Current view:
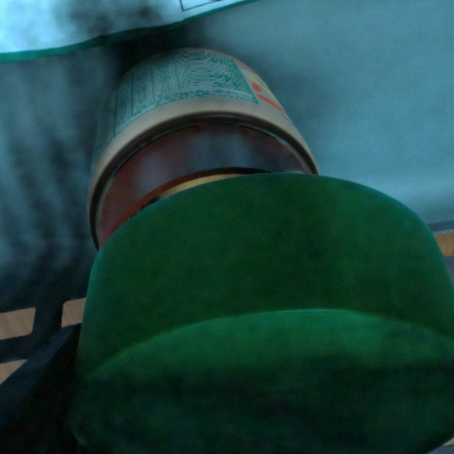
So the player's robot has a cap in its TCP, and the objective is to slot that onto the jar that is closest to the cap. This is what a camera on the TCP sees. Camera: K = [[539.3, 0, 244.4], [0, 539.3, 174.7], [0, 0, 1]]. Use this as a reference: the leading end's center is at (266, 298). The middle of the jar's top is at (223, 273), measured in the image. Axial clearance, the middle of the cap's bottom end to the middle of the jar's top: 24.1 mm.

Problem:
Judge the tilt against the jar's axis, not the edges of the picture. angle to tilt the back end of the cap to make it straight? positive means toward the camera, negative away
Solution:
+11°

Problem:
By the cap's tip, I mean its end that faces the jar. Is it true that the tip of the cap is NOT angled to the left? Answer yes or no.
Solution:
yes

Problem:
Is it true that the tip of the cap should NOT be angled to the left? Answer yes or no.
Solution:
no

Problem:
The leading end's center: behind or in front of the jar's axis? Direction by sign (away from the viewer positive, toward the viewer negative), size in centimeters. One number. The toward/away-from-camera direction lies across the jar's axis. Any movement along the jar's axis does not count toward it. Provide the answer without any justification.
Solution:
-1.21

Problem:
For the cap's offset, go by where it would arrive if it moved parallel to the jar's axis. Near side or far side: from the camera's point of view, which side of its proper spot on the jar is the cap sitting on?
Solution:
Near side
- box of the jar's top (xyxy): [97, 166, 340, 358]
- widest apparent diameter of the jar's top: 247 px
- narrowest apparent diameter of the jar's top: 188 px
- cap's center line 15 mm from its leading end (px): (273, 372)
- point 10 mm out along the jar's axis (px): (230, 302)
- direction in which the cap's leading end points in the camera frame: [-0.05, -0.68, 0.73]
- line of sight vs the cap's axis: 56°
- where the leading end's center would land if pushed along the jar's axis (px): (243, 226)
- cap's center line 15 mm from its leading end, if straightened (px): (286, 360)
